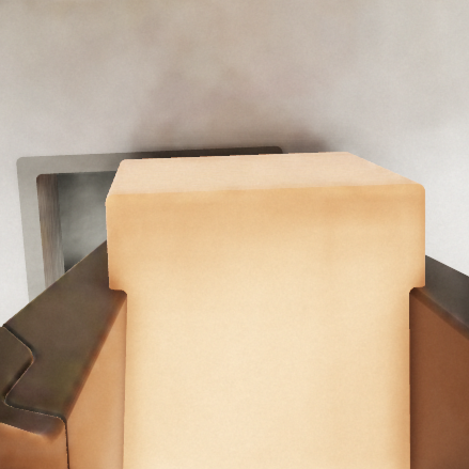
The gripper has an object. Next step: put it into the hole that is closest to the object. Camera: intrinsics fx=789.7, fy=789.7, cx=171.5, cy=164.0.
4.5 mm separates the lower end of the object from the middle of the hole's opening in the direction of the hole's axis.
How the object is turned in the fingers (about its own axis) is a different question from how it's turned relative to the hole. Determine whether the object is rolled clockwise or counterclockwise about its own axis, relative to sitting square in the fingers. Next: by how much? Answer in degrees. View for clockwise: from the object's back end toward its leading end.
counterclockwise, 1.7 degrees
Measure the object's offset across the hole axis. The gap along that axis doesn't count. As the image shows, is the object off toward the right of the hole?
Yes
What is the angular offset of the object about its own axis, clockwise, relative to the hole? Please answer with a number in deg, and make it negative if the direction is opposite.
0.5
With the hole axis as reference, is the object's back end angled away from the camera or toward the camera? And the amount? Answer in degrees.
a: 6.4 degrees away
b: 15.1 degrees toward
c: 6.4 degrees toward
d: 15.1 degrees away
c
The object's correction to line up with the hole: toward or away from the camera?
Away
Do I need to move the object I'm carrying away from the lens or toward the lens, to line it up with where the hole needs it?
I need to move it away from the lens.
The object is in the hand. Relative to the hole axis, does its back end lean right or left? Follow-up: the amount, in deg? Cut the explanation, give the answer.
right, 1.4 degrees
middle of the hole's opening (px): (155,276)
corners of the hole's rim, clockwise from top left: (35,174), (265,164), (268,372), (53,381)
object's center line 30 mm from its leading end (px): (264,330)
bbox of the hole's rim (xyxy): [35, 164, 268, 381]
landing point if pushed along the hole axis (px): (235,256)
